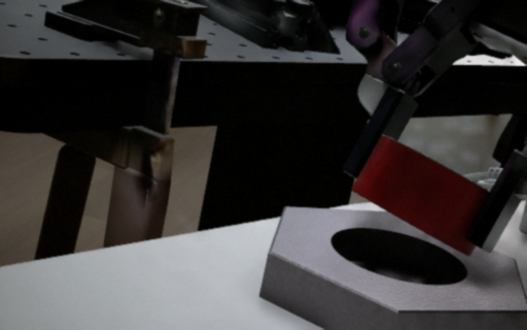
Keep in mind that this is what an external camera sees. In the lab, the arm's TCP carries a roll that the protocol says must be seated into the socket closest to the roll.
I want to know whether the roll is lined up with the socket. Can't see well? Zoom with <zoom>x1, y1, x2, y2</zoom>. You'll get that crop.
<zoom>297, 100, 527, 330</zoom>
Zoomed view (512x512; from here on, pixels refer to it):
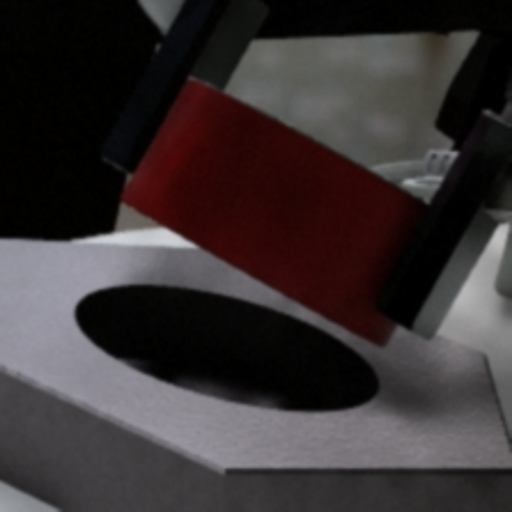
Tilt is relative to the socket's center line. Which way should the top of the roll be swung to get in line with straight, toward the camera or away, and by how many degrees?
Toward the camera, 17°
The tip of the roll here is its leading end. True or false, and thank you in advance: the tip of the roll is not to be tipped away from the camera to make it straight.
False
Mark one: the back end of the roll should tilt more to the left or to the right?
left
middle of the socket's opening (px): (226, 345)
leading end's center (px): (250, 274)
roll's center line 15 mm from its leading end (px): (292, 198)
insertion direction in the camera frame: [-0.19, 0.94, 0.28]
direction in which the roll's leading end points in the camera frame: [-0.49, 0.87, 0.03]
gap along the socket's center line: 13.4 mm
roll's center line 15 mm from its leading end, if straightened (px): (270, 193)
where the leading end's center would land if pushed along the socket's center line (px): (232, 345)
